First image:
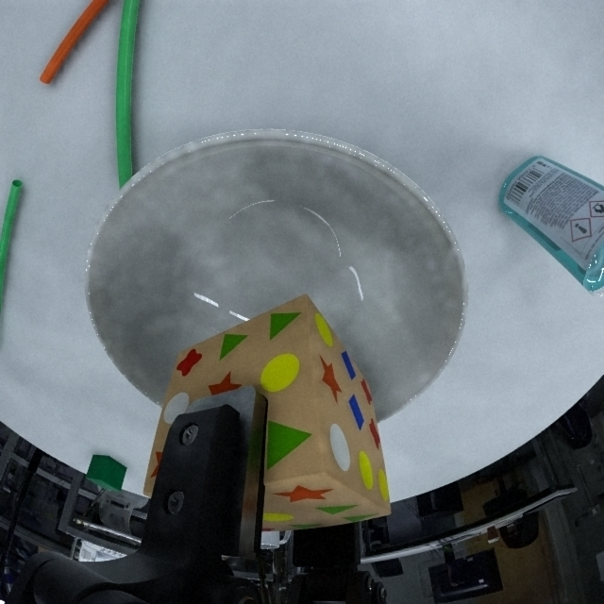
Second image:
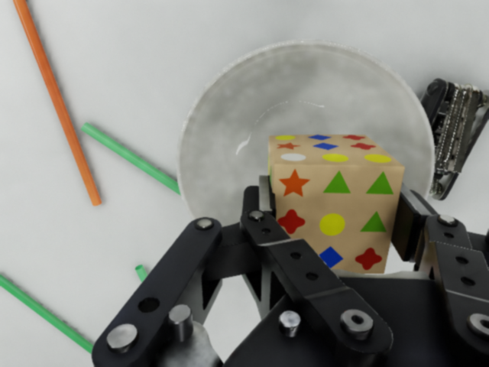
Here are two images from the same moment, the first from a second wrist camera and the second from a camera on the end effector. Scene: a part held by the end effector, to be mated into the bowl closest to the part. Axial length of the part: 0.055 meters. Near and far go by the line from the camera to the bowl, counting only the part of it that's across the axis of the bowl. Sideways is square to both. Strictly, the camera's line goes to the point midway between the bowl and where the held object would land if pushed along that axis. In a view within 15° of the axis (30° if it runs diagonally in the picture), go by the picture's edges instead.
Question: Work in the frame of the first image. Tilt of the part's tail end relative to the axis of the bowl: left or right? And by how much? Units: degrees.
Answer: 1 deg right
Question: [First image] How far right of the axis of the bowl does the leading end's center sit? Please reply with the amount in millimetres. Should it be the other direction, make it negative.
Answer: 4.0
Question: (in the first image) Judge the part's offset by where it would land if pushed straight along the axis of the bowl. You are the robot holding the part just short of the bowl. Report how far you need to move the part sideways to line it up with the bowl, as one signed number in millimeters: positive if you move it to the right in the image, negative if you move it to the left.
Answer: -4.0 mm
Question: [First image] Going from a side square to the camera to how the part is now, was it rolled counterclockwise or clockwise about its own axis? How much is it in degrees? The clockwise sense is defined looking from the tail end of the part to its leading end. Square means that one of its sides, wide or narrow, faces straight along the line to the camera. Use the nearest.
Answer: 33 deg counterclockwise
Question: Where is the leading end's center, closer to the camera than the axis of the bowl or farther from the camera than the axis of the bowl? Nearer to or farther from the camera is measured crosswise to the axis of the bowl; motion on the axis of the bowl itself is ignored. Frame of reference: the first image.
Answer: farther
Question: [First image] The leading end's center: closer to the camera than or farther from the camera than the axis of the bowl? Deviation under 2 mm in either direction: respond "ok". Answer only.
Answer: farther
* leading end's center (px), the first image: (278, 369)
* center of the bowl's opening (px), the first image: (269, 351)
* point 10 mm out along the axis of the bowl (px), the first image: (267, 372)
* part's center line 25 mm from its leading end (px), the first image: (276, 427)
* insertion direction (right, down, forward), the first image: [0.00, -0.62, 0.79]
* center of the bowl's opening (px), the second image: (301, 176)
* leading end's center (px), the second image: (313, 178)
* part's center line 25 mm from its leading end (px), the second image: (320, 196)
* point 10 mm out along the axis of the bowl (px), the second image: (303, 183)
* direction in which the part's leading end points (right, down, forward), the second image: [0.05, -0.37, 0.93]
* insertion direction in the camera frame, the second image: [0.05, -0.39, 0.92]
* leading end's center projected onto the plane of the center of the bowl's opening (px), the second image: (312, 176)
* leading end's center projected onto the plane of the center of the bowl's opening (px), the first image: (279, 361)
